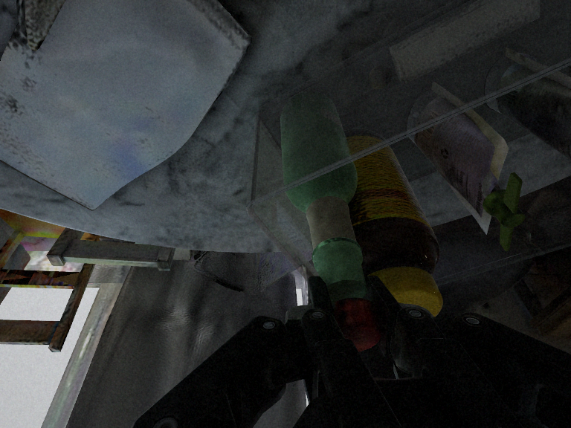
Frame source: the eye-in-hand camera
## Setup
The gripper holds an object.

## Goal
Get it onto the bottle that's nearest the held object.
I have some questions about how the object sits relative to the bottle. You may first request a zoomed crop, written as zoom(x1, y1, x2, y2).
zoom(280, 250, 380, 350)
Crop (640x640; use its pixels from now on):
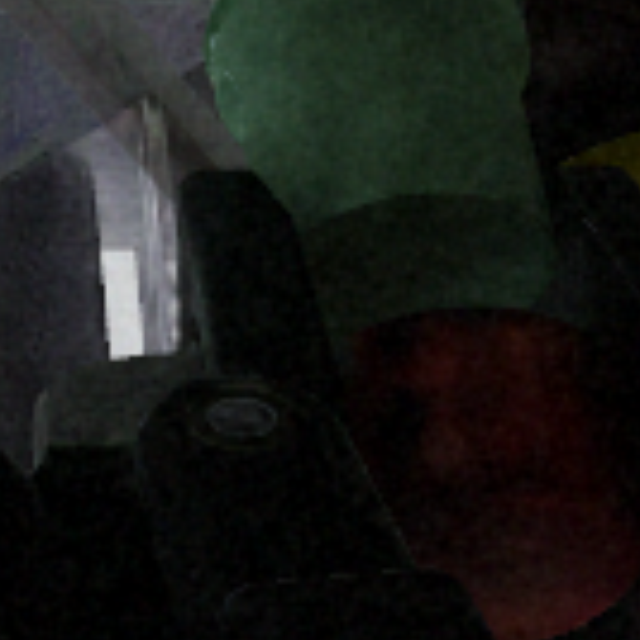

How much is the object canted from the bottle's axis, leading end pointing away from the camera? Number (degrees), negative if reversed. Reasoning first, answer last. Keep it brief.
If it were straight, the object would be seen about 61° from end-on
It's seen about 59° from end-on
Its back end leans 61 - 59 = 2° towards the camera, so its leading end points away from the camera
Answer: 2
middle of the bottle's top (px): [413, 278]
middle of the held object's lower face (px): [441, 402]
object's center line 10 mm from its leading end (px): [470, 531]
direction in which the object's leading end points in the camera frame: [-0.05, -0.65, 0.76]

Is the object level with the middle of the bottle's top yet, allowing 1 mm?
no
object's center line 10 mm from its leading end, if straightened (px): [469, 534]
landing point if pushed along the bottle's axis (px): [415, 277]
